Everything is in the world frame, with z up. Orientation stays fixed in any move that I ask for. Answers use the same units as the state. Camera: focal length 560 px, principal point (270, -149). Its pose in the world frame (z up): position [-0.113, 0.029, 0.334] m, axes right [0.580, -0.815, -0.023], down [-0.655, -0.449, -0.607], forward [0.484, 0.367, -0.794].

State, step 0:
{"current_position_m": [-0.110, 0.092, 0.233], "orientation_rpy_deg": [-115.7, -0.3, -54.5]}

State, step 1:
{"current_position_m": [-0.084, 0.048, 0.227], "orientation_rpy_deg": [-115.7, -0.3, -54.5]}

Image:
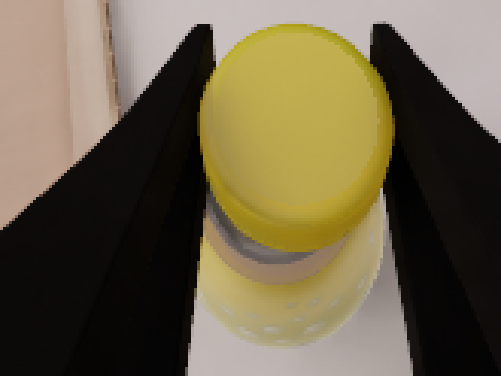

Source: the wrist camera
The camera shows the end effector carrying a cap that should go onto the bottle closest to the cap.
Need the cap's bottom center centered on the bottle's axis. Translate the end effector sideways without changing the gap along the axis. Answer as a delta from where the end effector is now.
[-0.005, 0.001, 0.000]
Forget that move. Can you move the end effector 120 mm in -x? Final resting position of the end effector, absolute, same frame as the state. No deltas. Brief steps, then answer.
Now at [-0.084, 0.048, 0.227]
Move by [-0.120, 0.000, 0.000]
x: -0.084 - 0.120 = -0.204
y: 0.048 + 0.000 = 0.048
z: 0.227 + 0.000 = 0.227
So: [-0.204, 0.048, 0.227]
